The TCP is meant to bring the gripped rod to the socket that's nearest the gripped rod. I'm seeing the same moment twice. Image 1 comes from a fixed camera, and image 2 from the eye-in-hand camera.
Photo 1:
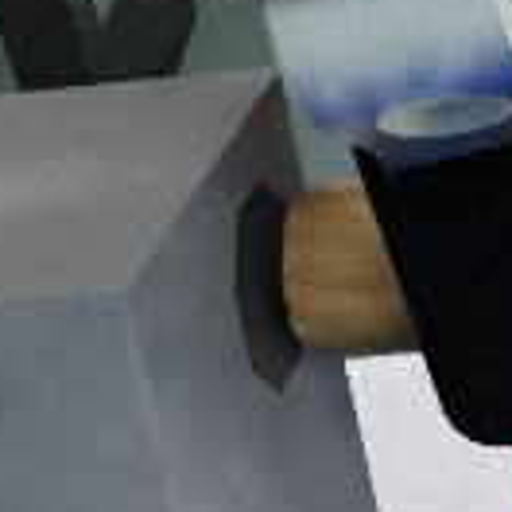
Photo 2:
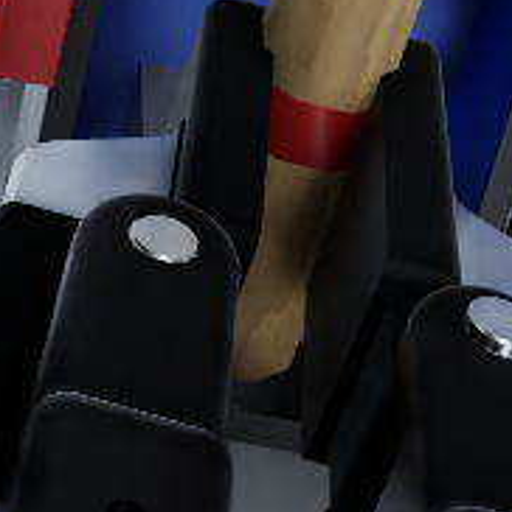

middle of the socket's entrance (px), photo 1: x=270, y=287
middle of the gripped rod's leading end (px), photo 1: x=306, y=270
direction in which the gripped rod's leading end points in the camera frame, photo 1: [-0.94, 0.05, 0.33]
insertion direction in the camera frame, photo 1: [-0.95, 0.08, 0.29]
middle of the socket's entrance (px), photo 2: x=272, y=373
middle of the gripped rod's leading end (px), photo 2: x=224, y=346
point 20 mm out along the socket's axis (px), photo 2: x=325, y=192
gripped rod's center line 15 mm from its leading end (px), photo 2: x=270, y=212
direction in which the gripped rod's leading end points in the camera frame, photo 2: [-0.27, 0.91, 0.32]
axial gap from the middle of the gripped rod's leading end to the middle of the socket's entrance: 1.2 mm
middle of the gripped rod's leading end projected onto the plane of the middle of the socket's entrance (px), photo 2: x=221, y=356
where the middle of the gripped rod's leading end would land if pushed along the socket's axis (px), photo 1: x=291, y=271
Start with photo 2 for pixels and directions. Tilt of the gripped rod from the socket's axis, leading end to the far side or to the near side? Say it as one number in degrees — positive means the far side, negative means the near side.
-1
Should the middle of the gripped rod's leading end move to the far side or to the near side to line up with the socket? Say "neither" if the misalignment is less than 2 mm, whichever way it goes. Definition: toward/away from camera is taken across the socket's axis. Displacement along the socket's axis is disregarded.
neither
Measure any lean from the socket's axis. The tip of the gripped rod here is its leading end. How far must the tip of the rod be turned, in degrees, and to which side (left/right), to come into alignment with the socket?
3 degrees, right
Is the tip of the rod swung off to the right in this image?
No.
